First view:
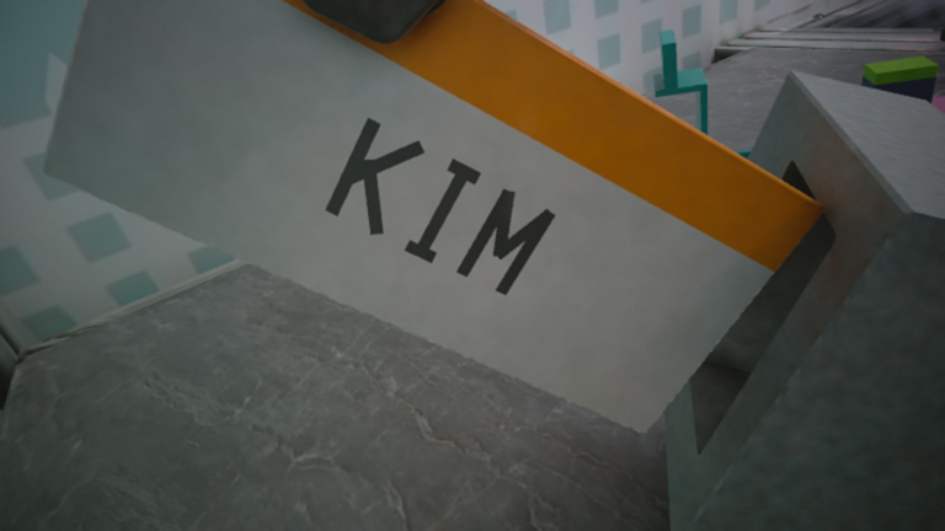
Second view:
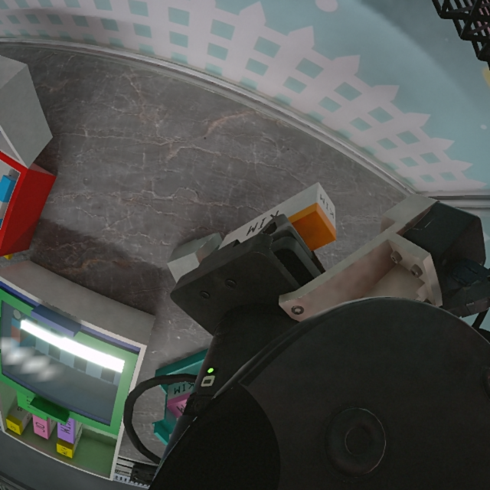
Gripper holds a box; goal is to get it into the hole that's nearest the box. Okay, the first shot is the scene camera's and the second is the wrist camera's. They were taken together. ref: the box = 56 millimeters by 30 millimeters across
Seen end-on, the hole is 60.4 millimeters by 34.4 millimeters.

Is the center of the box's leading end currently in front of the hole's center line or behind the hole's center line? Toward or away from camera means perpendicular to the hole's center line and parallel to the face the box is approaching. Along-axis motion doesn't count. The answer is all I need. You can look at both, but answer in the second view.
in front

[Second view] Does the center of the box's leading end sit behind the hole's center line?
no

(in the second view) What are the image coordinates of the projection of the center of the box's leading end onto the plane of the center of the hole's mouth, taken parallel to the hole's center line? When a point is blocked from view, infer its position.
(216, 263)

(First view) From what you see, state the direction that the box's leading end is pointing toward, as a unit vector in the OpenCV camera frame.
[0.88, 0.42, 0.23]

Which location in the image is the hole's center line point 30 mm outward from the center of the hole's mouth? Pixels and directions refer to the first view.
(610, 276)

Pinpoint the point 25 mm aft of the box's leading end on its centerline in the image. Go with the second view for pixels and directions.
(243, 251)

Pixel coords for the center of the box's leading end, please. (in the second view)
(226, 260)

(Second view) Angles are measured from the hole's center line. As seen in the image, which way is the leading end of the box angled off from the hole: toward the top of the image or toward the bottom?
bottom

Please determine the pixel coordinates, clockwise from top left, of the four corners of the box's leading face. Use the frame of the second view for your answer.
(226, 235), (242, 254), (227, 288), (207, 267)

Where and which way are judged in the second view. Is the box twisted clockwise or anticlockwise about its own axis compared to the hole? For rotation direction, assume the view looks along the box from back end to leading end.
anticlockwise

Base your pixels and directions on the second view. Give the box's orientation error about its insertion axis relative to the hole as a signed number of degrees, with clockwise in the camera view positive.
-15°

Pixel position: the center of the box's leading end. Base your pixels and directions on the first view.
(697, 297)

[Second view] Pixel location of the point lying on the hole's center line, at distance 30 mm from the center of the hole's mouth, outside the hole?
(243, 256)

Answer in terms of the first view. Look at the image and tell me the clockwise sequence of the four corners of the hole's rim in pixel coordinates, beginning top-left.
(792, 158), (837, 236), (697, 457), (687, 357)

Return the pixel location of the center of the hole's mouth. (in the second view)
(218, 265)

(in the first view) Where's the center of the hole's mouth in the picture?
(743, 312)

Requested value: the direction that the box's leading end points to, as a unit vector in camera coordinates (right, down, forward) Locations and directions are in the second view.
[-0.73, 0.39, 0.56]

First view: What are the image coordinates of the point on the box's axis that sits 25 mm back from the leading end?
(602, 248)

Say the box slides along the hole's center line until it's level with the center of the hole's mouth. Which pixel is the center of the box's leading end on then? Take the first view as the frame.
(751, 312)

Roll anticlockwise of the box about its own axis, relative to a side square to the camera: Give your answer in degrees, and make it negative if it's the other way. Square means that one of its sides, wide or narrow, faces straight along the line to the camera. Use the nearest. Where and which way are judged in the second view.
+24

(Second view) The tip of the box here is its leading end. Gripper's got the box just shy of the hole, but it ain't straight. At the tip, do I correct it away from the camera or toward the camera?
Toward

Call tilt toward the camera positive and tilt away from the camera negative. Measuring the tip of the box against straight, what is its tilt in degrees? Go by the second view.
-21°

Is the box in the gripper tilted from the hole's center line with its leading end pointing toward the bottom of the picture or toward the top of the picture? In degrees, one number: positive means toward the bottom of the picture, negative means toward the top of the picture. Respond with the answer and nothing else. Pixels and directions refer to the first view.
+11

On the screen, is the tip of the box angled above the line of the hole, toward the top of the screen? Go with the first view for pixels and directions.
No
